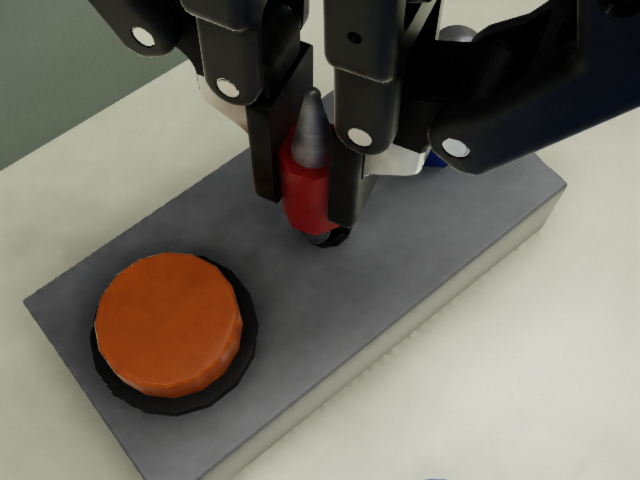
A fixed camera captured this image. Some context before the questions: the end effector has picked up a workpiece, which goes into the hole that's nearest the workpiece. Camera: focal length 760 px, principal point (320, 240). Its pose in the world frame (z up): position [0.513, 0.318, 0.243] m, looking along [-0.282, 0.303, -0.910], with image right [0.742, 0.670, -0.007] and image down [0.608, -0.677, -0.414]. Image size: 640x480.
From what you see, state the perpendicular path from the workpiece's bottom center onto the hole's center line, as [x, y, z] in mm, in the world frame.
[-1.1, 5.3, 0.0]
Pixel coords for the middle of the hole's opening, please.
(325, 223)
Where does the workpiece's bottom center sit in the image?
(316, 236)
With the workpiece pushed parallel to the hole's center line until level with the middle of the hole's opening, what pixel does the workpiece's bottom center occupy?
(316, 238)
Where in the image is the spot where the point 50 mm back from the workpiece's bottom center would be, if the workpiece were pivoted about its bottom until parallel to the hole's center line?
(313, 143)
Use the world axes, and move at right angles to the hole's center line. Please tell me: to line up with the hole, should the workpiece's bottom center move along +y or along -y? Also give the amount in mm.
+y, 5.3 mm
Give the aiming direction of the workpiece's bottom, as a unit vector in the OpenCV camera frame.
[0.01, 0.43, 0.90]
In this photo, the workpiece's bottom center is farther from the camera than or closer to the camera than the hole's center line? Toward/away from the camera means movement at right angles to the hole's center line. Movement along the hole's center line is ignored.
Closer
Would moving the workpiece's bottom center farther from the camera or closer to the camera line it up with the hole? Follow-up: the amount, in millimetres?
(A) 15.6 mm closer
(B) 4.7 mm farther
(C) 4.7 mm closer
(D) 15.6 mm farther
B
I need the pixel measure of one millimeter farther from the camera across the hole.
3.1
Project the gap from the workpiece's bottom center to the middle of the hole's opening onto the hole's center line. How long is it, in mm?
1.2 mm
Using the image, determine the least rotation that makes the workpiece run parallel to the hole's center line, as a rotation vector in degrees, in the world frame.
[1, 1, 0]
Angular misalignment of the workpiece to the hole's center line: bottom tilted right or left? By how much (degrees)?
0.0°
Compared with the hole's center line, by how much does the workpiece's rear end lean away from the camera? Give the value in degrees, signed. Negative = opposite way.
1.3
